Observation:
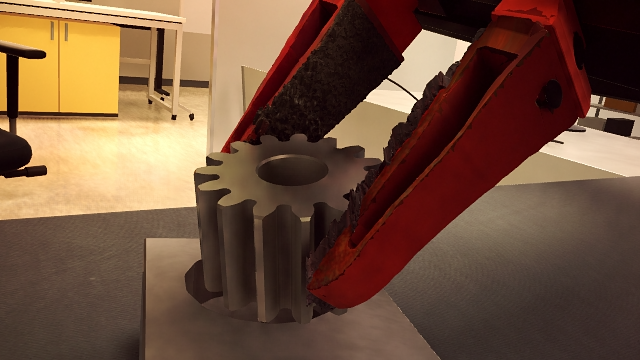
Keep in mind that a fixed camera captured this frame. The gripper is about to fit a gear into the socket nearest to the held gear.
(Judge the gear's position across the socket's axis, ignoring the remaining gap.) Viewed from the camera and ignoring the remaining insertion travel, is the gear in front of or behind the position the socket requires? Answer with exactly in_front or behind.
in_front
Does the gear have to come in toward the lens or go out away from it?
out
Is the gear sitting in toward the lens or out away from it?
in
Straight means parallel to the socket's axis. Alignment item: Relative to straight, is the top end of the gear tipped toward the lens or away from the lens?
The top end is tipped 11° toward the lens.
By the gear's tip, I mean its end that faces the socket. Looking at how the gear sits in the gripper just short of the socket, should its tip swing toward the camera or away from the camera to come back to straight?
Its tip should swing 11° toward the camera.
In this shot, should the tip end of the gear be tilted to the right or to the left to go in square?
It should be tilted to the left.
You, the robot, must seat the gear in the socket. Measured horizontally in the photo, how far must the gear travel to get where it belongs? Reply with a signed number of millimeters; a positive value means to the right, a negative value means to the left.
-6 mm
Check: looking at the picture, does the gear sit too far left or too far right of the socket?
Too far right
